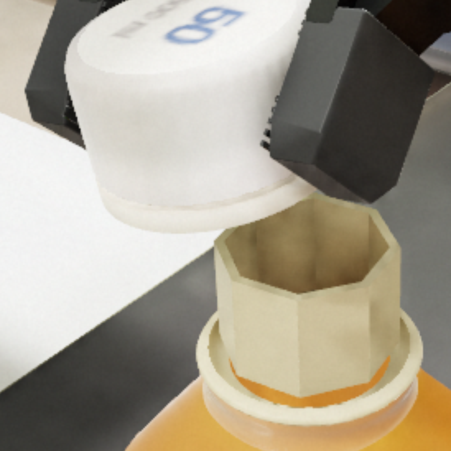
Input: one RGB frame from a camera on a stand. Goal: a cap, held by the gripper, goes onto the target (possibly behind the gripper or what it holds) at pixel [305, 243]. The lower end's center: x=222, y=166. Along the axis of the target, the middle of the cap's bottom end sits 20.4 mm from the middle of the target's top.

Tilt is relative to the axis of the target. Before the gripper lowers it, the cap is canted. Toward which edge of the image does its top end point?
Left
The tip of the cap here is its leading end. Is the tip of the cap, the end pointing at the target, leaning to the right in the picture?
Yes
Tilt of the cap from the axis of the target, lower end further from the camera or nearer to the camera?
Nearer
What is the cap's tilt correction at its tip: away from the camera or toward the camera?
The tip needs 3° away from the camera.
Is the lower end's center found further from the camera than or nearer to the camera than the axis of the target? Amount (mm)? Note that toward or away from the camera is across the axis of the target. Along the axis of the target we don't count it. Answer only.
Nearer, 10.9 mm
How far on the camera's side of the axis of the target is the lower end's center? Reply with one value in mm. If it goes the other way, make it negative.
10.9
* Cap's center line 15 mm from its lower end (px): x=196, y=63
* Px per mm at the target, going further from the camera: 4.1
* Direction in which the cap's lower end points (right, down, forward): [0.21, 0.87, 0.45]
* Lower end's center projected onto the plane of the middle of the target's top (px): x=230, y=293
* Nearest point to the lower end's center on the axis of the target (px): x=302, y=120
